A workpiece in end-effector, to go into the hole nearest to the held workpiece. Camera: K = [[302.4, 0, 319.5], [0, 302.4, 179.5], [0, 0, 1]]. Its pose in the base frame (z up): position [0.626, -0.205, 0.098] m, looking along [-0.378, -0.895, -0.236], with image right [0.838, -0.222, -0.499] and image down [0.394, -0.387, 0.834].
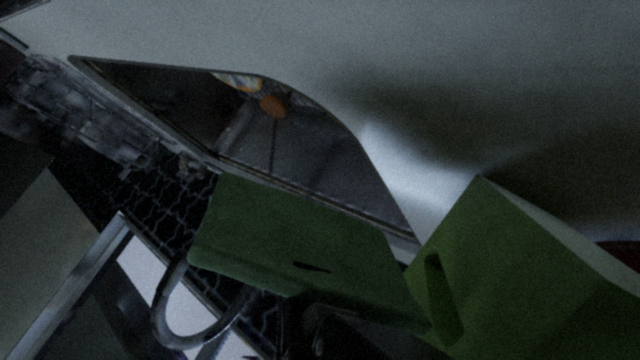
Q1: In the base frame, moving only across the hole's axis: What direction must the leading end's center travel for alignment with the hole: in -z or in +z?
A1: -z

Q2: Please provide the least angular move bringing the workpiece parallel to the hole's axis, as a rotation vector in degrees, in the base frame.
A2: [-4, -12, 17]

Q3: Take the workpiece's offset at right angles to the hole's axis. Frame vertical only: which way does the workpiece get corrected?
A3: Toward the top

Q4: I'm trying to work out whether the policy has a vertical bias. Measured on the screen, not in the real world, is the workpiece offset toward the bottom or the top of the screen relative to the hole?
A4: Bottom

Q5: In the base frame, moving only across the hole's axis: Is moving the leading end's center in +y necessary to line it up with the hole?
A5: Yes

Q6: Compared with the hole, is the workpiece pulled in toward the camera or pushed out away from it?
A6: Pushed out

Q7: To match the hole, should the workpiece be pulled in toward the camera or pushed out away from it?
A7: Pulled in

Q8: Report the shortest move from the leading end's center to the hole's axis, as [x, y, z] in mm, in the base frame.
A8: [1.9, 5.5, -3.3]

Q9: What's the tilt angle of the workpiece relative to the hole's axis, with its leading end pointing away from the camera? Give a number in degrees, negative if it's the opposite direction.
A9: 18

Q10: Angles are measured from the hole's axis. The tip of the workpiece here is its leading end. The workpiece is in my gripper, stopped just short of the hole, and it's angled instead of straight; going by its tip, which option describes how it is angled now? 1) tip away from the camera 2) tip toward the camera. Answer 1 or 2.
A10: 1
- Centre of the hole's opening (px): (437, 289)
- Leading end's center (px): (398, 275)
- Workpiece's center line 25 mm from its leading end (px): (359, 262)
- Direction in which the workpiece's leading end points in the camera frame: [0.89, 0.36, 0.26]
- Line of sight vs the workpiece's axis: 55°
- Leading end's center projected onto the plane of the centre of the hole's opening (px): (429, 294)
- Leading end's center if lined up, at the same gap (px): (405, 270)
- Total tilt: 21°
